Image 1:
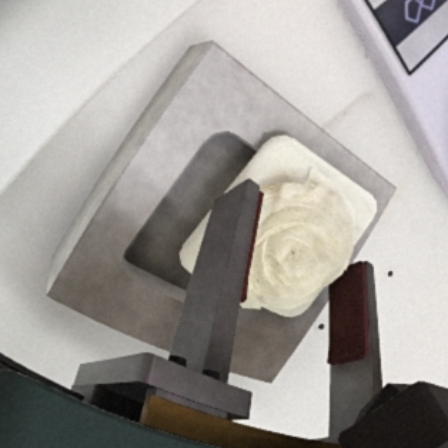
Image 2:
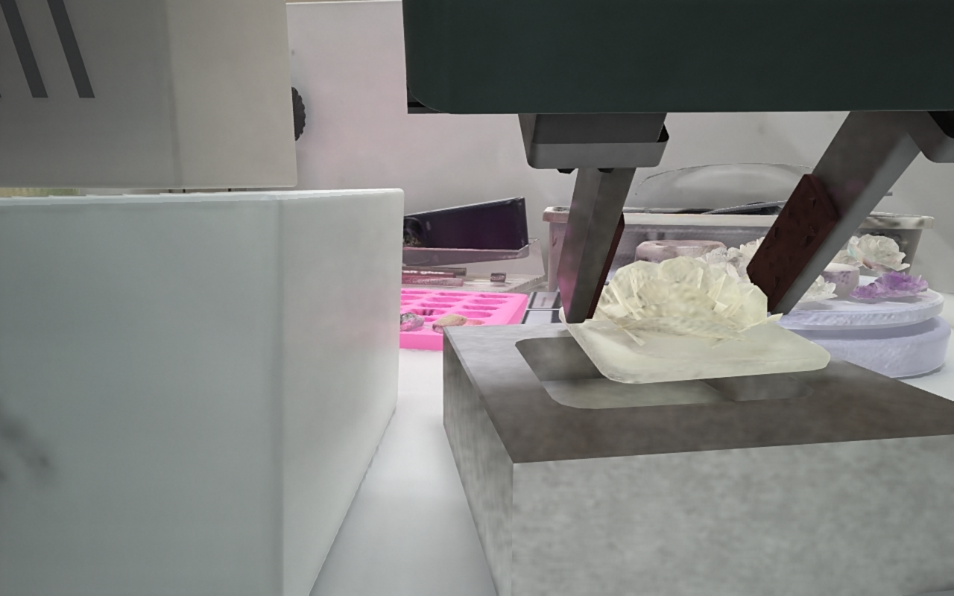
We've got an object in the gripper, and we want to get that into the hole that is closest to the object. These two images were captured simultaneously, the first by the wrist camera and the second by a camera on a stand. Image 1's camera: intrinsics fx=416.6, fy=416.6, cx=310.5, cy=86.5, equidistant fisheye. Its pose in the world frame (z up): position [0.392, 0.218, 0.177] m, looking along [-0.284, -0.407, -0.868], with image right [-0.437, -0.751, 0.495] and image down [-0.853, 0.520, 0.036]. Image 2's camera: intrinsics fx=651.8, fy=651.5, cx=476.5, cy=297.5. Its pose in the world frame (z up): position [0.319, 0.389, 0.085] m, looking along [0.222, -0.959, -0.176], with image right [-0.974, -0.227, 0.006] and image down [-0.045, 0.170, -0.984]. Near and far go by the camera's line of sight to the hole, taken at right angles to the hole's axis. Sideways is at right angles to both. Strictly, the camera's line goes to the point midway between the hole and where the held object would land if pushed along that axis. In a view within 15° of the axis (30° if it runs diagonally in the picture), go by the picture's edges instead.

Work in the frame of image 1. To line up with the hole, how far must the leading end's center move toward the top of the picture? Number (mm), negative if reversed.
-14.4
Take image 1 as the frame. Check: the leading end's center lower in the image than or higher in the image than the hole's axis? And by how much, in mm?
higher, 14.4 mm
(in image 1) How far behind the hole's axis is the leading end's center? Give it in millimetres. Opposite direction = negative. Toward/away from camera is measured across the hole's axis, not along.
12.9
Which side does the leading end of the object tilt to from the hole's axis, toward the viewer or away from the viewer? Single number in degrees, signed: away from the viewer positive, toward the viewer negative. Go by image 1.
1
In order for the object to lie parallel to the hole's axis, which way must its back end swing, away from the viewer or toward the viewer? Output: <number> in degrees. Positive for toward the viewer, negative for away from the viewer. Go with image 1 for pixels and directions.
-1
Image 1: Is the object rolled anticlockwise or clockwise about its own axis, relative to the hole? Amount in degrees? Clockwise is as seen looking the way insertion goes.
clockwise, 1 degree
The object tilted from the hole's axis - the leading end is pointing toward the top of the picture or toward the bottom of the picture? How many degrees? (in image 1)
up, 5 degrees
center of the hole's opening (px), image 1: (233, 236)
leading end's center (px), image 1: (283, 231)
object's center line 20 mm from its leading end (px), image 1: (305, 253)
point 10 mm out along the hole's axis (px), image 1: (243, 246)
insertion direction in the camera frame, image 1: [-0.50, -0.04, 0.87]
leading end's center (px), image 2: (674, 338)
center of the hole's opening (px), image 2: (641, 363)
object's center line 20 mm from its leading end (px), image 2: (679, 272)
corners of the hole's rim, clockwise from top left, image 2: (501, 338), (693, 331), (832, 396), (562, 410)
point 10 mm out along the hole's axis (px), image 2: (643, 327)
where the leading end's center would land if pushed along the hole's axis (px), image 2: (673, 350)
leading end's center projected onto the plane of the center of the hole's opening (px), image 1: (279, 228)
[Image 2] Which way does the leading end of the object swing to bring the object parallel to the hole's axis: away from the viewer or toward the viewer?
toward
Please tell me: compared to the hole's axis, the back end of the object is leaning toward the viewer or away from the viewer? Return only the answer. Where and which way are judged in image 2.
toward
